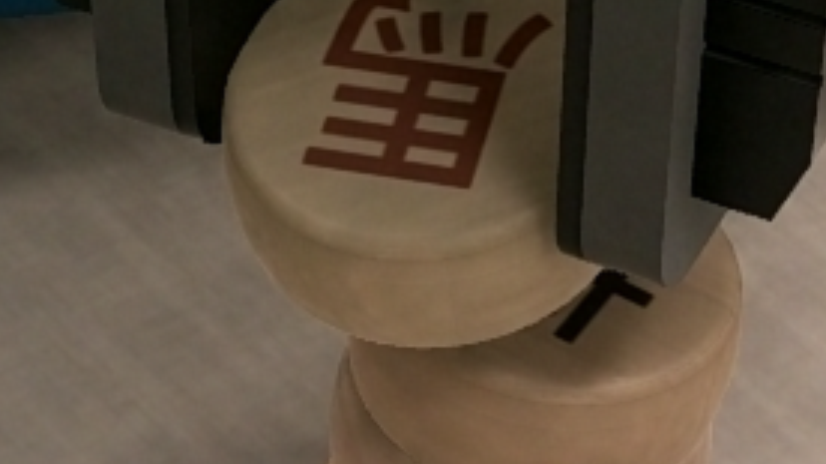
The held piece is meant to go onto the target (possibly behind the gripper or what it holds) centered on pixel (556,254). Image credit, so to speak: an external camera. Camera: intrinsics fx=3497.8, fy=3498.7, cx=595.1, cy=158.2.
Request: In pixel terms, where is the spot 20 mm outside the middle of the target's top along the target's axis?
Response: (604, 13)

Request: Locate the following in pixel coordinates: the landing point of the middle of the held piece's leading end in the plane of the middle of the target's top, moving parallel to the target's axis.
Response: (430, 255)

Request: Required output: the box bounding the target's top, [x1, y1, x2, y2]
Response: [364, 127, 745, 393]

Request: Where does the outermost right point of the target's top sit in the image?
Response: (746, 289)

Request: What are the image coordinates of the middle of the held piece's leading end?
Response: (441, 192)

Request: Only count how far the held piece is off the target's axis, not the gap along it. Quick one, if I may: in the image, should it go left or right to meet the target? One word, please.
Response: right

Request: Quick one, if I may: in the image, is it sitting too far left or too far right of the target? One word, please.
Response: left

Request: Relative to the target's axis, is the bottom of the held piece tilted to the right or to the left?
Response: right

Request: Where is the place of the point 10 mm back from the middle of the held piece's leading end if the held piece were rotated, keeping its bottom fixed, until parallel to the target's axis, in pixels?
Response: (461, 70)

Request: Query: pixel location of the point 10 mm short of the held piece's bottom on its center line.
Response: (424, 91)

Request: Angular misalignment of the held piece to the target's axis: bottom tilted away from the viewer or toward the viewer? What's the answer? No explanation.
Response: away

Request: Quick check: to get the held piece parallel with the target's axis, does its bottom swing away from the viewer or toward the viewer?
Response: toward

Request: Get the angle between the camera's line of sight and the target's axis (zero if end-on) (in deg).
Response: 47

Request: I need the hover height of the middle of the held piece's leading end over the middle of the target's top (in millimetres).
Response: 5.4

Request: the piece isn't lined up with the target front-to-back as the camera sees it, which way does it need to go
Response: back, away from the camera

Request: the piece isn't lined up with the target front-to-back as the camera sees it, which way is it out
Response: forward, toward the camera
